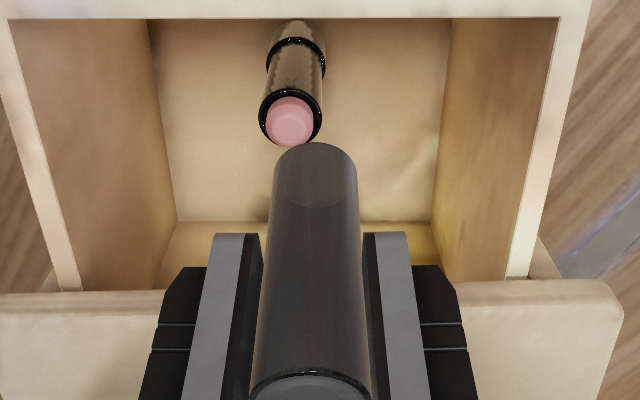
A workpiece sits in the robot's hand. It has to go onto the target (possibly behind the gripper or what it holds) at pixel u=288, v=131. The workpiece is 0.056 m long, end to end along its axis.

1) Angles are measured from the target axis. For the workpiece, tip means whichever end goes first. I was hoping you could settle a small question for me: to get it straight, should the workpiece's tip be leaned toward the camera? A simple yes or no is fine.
No
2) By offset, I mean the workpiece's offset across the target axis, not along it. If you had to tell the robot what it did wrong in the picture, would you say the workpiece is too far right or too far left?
I'd say it's too far right.
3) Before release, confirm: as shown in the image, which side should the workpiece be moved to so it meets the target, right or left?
Left
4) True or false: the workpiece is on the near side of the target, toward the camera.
False
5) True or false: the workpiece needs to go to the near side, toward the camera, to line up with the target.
True
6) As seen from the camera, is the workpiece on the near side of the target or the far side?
far
